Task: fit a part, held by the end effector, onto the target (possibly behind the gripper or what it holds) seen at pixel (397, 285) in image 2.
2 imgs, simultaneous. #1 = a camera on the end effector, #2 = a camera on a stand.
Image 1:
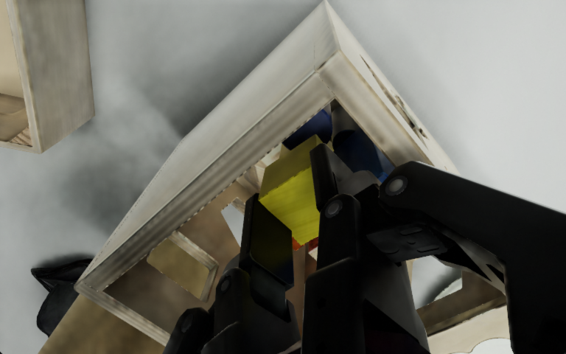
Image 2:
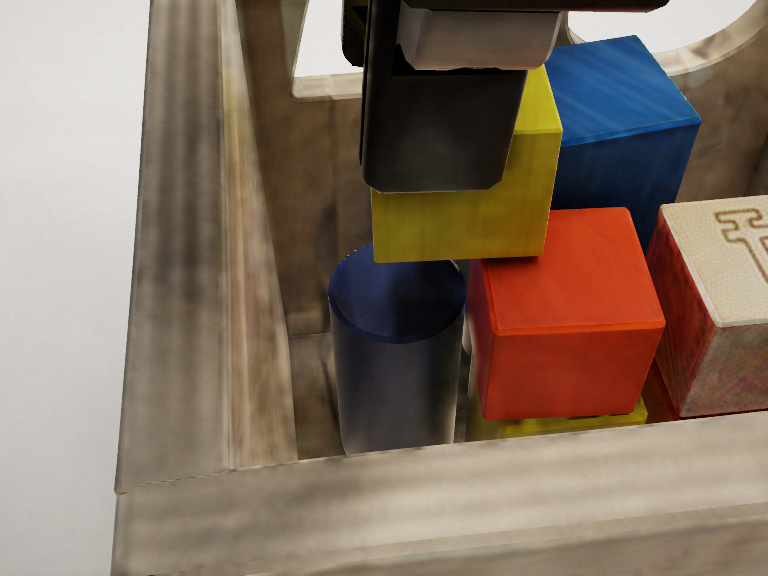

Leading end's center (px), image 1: [308, 173]
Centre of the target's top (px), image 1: [304, 130]
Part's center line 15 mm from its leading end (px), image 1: [308, 190]
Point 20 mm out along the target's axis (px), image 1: [303, 147]
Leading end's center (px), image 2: [451, 204]
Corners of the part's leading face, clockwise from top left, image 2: [369, 157], [519, 150], [543, 257], [374, 265]
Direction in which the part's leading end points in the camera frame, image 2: [0.03, 0.68, 0.74]
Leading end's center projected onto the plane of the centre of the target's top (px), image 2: [445, 299]
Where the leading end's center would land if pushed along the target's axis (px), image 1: [309, 148]
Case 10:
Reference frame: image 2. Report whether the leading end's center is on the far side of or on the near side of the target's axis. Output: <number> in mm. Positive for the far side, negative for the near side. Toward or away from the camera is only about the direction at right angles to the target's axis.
-3.2
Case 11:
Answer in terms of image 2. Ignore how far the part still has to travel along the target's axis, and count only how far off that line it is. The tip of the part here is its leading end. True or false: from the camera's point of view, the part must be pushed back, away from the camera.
True
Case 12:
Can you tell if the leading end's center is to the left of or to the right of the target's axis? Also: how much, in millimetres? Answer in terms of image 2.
10.0 mm right
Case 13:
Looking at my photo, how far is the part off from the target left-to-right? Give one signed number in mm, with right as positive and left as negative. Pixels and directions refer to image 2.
+10.0 mm
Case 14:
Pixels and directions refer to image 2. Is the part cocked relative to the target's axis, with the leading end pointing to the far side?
No
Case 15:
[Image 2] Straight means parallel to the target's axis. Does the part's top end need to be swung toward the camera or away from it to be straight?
The top end needs to be swung toward the camera.
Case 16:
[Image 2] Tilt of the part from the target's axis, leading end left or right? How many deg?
1° right
